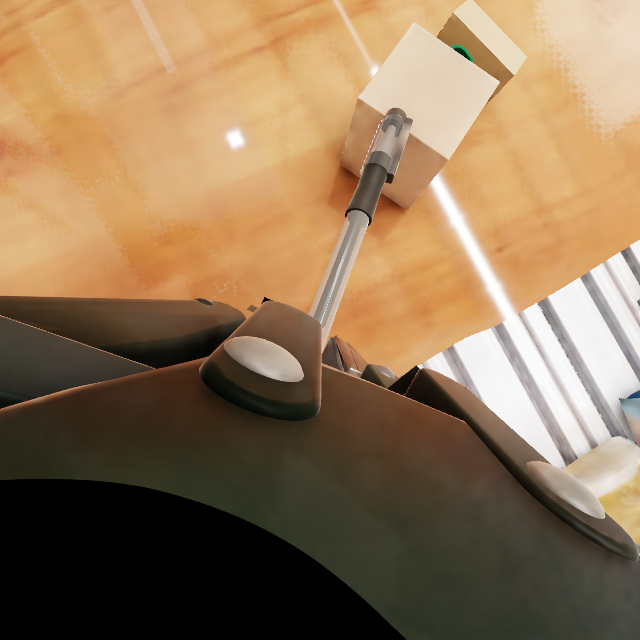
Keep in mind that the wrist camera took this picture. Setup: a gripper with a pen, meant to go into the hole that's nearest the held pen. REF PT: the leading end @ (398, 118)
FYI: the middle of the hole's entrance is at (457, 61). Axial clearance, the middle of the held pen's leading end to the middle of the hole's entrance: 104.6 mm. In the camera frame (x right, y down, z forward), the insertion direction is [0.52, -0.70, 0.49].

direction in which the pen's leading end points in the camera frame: [0.32, -0.86, 0.40]
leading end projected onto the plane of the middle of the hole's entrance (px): (465, 48)
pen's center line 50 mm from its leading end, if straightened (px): (349, 169)
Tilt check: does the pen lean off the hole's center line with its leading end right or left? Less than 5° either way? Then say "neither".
left
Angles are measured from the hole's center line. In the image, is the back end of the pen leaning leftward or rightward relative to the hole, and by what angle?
Rightward, 11.8°
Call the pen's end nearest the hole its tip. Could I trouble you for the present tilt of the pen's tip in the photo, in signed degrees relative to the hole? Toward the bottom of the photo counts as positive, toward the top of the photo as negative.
-9.3°
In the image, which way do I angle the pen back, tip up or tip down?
Tip down
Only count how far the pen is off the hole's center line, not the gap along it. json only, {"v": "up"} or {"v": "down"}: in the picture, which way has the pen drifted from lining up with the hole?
{"v": "up"}
